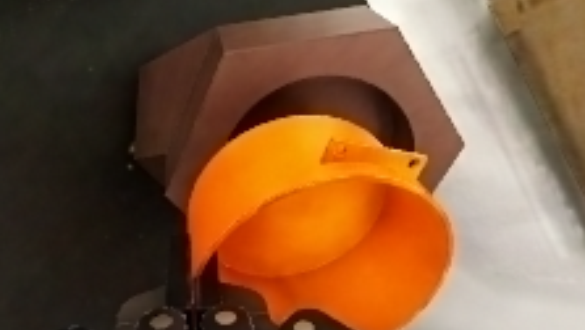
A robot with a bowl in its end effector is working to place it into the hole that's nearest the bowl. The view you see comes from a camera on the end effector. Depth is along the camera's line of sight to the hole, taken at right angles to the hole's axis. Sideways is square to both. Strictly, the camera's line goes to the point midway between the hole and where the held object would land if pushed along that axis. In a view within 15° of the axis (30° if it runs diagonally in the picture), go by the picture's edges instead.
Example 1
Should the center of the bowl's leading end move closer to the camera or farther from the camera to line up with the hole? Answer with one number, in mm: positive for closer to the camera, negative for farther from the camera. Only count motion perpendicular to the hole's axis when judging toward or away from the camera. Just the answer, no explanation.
-9
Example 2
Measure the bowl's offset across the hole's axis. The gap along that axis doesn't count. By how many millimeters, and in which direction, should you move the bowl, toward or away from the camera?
9 mm away from the camera
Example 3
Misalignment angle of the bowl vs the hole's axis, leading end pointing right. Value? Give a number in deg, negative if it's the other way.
-1
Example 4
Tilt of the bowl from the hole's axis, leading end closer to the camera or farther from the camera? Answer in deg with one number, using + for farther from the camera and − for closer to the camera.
-5
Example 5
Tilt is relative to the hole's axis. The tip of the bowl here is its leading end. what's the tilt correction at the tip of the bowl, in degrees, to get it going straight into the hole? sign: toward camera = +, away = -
-5°
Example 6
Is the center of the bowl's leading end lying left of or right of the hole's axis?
Left
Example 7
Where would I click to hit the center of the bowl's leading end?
(291, 202)
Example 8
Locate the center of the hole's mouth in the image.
(319, 170)
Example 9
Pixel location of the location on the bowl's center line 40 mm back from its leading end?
(323, 280)
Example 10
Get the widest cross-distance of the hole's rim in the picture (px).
200 px
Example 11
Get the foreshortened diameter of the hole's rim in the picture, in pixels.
166 px
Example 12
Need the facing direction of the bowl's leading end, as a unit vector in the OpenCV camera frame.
[-0.21, -0.55, 0.81]
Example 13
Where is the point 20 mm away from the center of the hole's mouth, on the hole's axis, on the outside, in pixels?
(331, 195)
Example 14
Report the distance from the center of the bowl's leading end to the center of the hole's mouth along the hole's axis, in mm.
27 mm
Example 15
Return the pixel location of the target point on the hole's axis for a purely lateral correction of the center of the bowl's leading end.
(336, 204)
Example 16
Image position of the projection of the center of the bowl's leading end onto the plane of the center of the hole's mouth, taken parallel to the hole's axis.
(279, 167)
